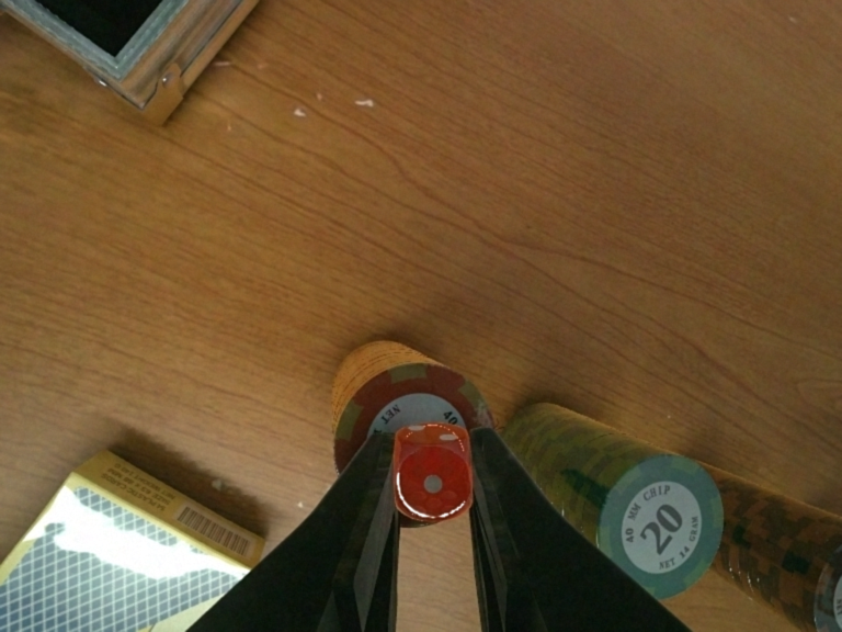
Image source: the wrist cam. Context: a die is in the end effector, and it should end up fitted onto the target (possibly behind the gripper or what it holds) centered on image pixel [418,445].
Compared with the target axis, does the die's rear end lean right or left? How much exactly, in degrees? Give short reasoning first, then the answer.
Leading end at (432, 454)
10 mm back along its center line: (432, 472)
If it were straight, that would be at (443, 470)
The difference has a component of 10.3 px left
At about 4.57 px/mm, that's 10.3 / 4.57 = 2.3 mm
Its rear end leans asin(2.3 / 10) = 13° that way, so its leading end points right
=> 13° left
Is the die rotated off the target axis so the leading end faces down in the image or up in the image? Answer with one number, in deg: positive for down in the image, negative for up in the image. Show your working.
Leading end at (432, 454)
10 mm back along its center line: (432, 472)
If it were straight, that would be at (443, 470)
The difference has a component of 1.4 px down in the image
At about 4.67 px/mm, that's 1.4 / 4.67 = 0.3 mm
Its rear end leans asin(0.3 / 10) = 2° that way, so its leading end points up in the image
=> -2
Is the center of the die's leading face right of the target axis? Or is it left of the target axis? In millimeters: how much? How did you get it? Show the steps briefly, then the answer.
Leading end at (432, 454), target at (418, 445)
Gap along the axis ≈ 2.1 mm
Pushed straight on, it lands at (430, 451)
Its miss has a component of 12.5 px right
Scale that way ≈ 4.08 px/mm
Offset = 12.5 / 4.08 = 3.1 mm
=> 3.1 mm right
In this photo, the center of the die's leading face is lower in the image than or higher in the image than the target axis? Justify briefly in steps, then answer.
Leading end at (432, 454), target at (418, 445)
Gap along the axis ≈ 2.1 mm
Pushed straight on, it lands at (430, 451)
Its miss has a component of 7.4 px down in the image
Scale that way ≈ 4.15 px/mm
Offset = 7.4 / 4.15 = 1.8 mm
=> Lower
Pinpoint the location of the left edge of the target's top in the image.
(333, 451)
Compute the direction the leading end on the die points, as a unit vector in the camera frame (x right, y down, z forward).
[0.02, -0.05, 1.00]
